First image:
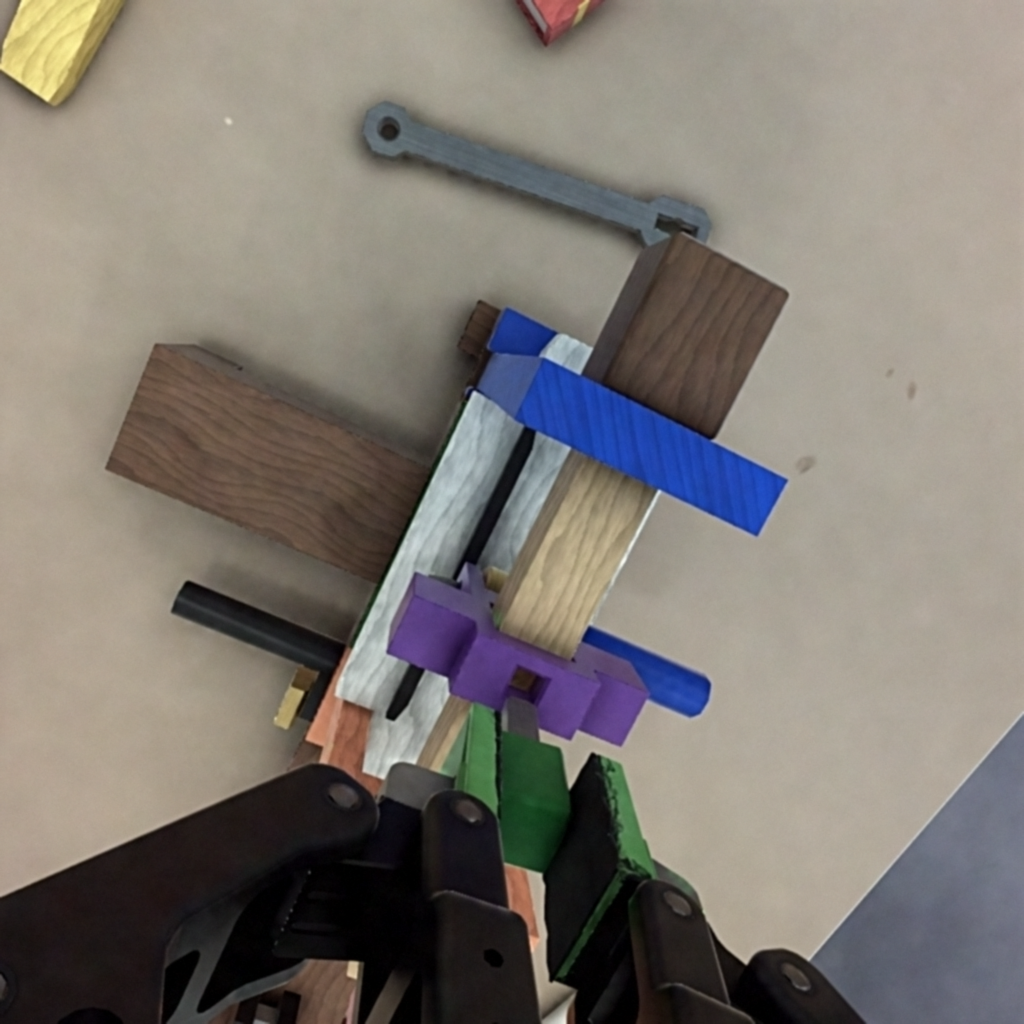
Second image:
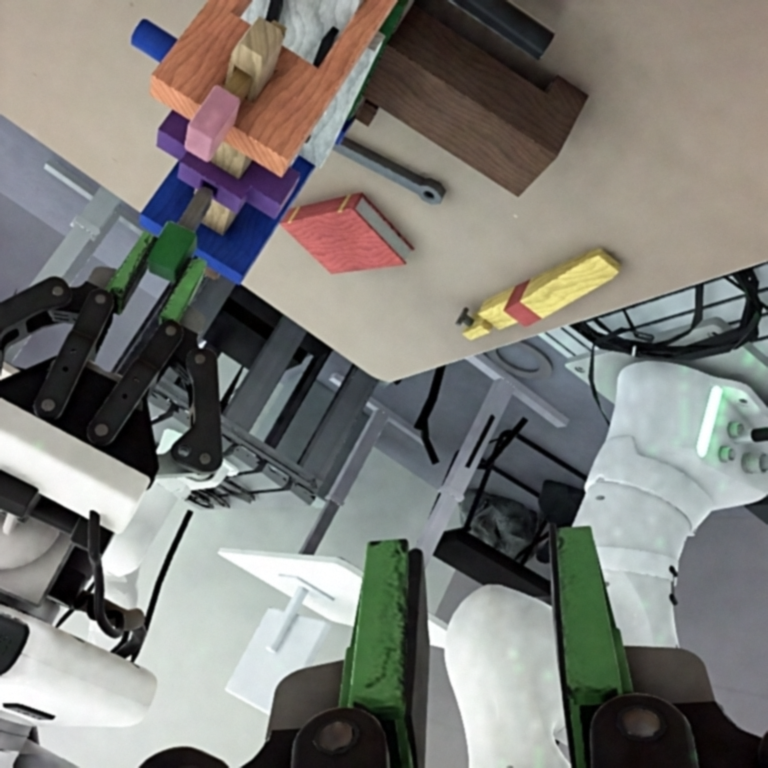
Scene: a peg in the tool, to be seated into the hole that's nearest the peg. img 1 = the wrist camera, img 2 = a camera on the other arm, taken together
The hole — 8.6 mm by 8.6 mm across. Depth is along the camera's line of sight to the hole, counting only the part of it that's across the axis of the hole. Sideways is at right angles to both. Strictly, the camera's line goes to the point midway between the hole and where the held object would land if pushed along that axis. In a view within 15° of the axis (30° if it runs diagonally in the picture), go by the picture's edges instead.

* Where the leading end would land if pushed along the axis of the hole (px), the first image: (514, 701)
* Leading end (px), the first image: (516, 706)

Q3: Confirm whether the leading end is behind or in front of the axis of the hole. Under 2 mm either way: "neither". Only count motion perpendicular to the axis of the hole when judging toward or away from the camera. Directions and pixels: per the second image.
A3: In front
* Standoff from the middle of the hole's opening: 3 mm

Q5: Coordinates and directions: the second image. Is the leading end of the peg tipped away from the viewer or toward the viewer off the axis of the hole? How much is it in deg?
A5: Away, 4 deg
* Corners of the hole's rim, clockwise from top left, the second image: (201, 179), (217, 189), (215, 197), (200, 187)

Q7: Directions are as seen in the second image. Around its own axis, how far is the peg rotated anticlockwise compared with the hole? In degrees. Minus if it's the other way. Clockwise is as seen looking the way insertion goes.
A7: 7

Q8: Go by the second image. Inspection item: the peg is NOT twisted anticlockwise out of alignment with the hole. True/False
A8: False

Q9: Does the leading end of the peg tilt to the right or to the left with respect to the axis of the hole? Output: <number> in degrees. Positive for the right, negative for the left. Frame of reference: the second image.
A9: -4

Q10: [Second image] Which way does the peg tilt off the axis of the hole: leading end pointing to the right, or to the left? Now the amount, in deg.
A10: Left, 4 deg

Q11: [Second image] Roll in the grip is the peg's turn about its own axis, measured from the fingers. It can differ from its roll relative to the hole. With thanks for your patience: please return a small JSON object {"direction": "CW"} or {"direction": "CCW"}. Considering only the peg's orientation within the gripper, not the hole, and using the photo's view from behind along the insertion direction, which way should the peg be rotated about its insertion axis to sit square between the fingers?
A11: {"direction": "CW"}
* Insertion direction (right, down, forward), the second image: [0.45, -0.82, 0.35]
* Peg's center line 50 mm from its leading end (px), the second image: (162, 268)
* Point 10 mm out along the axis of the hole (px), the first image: (530, 705)
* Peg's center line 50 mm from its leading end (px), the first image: (522, 829)
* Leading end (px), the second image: (208, 190)
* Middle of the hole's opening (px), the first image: (525, 688)
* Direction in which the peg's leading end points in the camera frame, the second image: [0.37, -0.84, 0.39]
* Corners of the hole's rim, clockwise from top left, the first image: (517, 666), (549, 679), (533, 710), (501, 697)
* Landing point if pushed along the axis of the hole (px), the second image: (211, 185)
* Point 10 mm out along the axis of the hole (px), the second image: (198, 202)
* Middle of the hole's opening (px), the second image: (209, 188)
